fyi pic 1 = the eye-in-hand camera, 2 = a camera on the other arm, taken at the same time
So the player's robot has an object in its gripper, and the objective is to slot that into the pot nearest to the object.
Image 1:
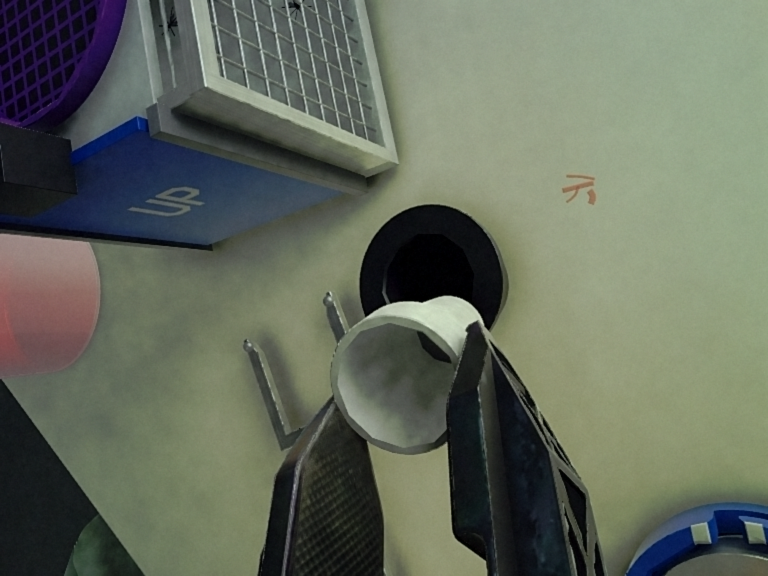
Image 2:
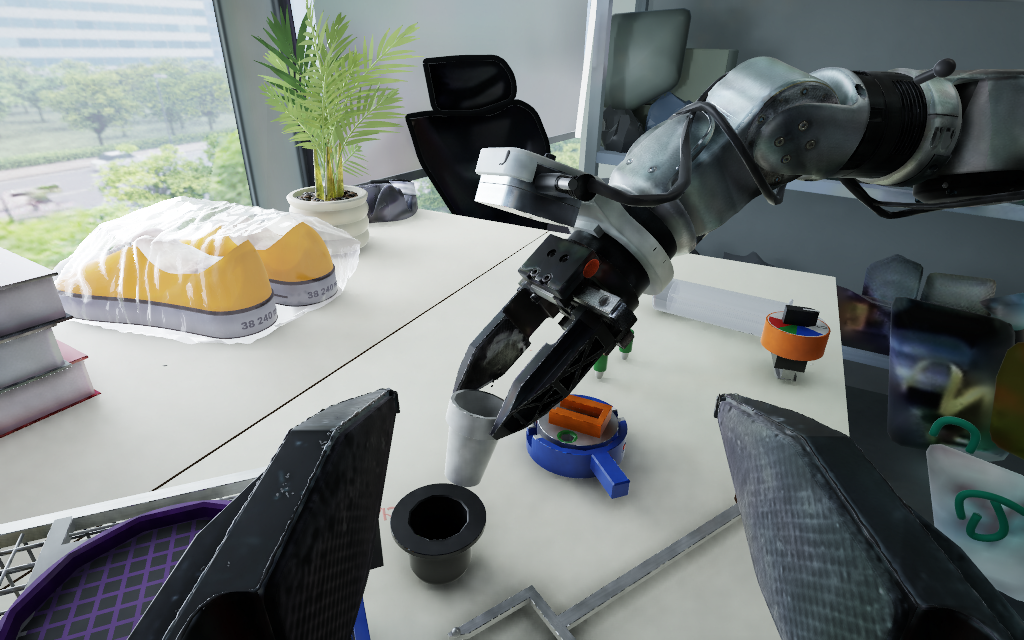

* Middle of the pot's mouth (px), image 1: (426, 283)
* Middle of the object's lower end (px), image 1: (450, 330)
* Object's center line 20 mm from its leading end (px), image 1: (429, 352)
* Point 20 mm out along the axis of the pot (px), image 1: (395, 281)
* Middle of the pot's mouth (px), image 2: (438, 516)
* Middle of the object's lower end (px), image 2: (462, 476)
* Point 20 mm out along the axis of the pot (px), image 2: (437, 487)
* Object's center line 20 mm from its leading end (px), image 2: (471, 443)
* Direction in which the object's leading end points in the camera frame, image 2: [-0.25, 0.93, 0.27]
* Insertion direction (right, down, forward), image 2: [-0.02, 0.90, 0.44]
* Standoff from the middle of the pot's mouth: 13 mm
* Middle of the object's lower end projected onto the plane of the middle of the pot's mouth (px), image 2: (463, 494)
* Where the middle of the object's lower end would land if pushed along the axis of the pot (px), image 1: (467, 328)

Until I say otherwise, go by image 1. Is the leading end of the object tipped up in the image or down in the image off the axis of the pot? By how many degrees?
14 degrees up

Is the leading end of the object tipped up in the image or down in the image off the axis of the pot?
Up

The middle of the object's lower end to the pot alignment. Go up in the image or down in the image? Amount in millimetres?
14 mm up

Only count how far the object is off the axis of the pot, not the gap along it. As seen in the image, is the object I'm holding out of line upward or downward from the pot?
downward

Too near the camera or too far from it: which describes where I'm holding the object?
Too near the camera.

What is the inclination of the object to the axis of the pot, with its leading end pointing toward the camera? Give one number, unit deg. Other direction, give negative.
-8

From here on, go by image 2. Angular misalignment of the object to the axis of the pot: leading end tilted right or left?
Left

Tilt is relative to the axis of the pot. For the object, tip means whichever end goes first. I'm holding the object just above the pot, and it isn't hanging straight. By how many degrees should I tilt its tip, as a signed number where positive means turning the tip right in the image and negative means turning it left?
14°

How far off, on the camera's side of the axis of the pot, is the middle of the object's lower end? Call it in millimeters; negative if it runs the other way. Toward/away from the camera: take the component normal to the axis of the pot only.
-14

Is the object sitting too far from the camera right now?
Yes
